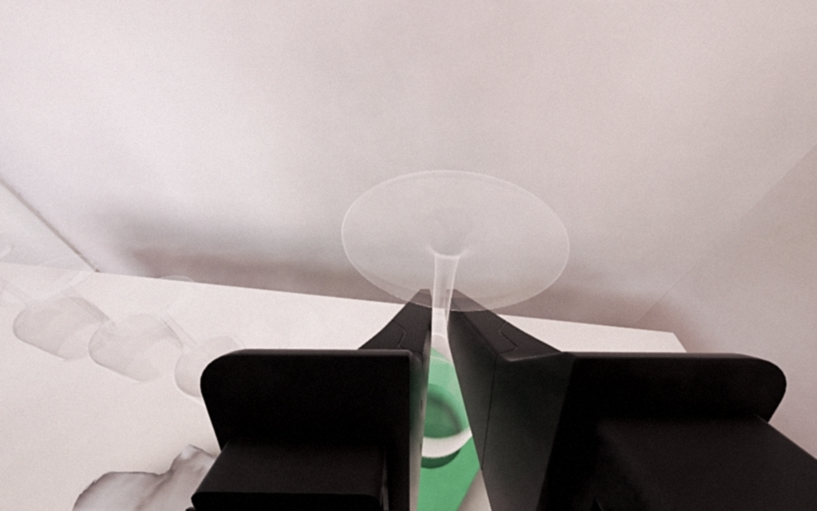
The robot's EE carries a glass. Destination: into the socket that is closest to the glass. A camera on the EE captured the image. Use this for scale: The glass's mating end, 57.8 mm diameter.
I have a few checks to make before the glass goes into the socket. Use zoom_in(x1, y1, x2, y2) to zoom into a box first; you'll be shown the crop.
zoom_in(140, 51, 600, 511)
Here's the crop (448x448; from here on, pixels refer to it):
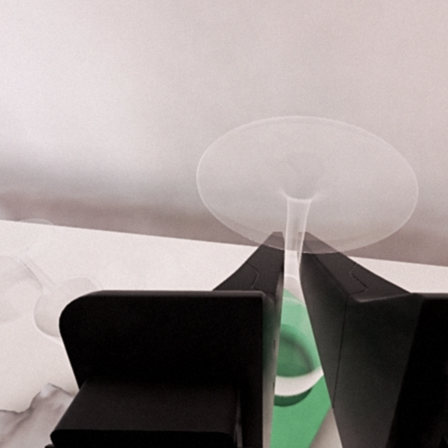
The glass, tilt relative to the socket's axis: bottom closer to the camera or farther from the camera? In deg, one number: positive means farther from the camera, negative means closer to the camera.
1
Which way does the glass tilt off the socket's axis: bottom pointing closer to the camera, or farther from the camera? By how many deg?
1° farther
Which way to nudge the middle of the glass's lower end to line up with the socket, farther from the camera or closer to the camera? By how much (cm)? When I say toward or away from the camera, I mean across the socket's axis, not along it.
0.96 cm farther
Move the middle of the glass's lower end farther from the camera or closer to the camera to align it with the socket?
farther
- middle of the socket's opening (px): [280, 360]
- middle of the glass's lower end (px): [282, 342]
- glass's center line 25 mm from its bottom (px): [284, 325]
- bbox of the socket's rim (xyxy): [244, 323, 317, 406]
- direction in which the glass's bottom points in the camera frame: [0.01, 0.73, 0.68]
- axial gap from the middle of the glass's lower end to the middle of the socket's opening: 6.65 cm
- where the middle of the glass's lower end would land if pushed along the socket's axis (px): [278, 374]
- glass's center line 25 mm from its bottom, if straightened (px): [284, 324]
